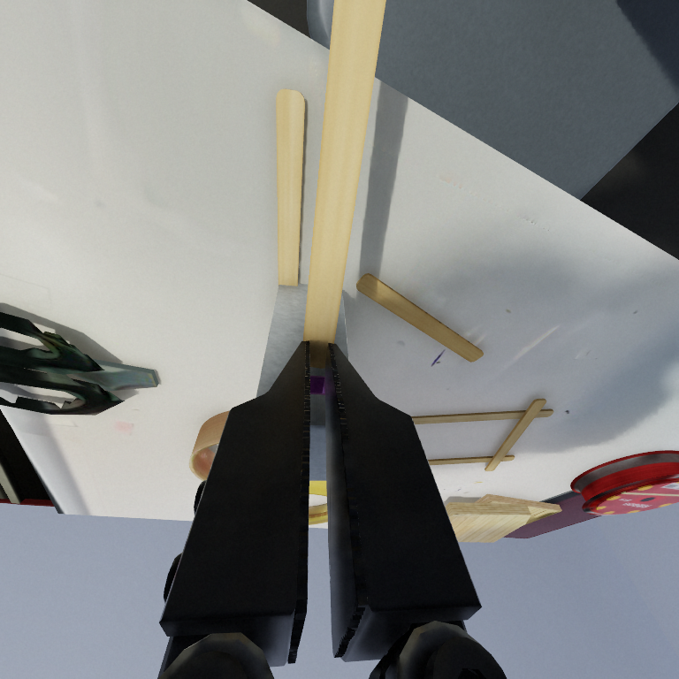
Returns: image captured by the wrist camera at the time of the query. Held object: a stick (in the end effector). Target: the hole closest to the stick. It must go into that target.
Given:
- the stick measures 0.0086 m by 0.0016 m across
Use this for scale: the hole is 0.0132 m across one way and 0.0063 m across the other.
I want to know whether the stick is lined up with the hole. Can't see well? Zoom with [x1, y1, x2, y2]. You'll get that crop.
[210, 230, 380, 400]
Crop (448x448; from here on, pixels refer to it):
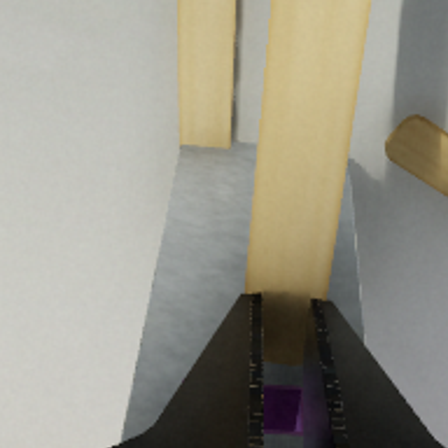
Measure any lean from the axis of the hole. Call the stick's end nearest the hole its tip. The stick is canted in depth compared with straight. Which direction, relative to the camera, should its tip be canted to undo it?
Away from the camera
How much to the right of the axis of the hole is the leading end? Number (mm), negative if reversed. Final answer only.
3.1
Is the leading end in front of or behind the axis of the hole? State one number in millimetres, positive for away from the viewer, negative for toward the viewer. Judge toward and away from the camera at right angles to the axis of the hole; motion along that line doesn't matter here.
-0.3
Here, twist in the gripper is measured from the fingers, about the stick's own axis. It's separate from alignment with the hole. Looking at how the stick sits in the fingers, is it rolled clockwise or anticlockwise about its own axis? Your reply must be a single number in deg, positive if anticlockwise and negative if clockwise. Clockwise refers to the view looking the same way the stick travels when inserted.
-7
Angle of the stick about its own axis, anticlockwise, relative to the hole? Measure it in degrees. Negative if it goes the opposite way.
-7
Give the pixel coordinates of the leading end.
[278, 359]
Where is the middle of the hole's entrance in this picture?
[246, 407]
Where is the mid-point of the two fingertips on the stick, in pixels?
[282, 300]
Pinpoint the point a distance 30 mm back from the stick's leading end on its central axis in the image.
[310, 89]
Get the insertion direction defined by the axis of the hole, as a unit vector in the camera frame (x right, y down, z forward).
[-0.13, 0.73, 0.67]
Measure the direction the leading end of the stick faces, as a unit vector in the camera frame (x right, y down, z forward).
[-0.14, 0.87, 0.47]
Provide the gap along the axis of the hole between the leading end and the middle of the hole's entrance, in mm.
9.2 mm
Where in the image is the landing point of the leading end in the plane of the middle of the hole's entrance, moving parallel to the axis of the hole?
[271, 411]
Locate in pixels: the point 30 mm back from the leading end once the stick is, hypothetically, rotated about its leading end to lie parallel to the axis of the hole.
[306, 120]
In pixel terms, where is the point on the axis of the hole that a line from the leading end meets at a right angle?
[250, 355]
